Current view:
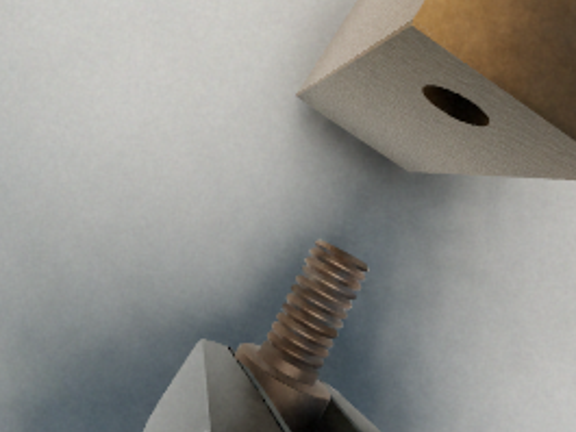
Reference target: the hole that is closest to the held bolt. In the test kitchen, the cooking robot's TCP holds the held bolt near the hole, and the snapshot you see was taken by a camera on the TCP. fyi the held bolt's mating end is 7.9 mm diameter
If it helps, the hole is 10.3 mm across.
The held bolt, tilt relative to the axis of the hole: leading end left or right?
left

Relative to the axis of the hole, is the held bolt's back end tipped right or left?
right

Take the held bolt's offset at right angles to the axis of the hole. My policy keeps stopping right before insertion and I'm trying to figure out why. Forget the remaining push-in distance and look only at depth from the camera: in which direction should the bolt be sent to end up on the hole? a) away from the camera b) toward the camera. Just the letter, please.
a

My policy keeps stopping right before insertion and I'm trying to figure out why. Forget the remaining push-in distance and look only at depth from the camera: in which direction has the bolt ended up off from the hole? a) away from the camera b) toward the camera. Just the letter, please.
b

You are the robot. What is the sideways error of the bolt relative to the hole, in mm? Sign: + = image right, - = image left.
-2.8 mm

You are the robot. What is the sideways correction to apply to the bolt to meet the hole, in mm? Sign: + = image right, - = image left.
+2.8 mm
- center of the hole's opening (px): (455, 106)
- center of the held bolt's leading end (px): (343, 251)
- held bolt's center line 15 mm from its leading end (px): (289, 360)
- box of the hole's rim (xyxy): [422, 85, 489, 126]
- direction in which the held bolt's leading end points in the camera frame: [0.46, -0.87, 0.17]
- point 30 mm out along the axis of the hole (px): (344, 293)
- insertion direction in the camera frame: [0.53, -0.83, 0.15]
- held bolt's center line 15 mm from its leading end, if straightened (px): (281, 355)
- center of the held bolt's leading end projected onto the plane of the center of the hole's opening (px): (440, 89)
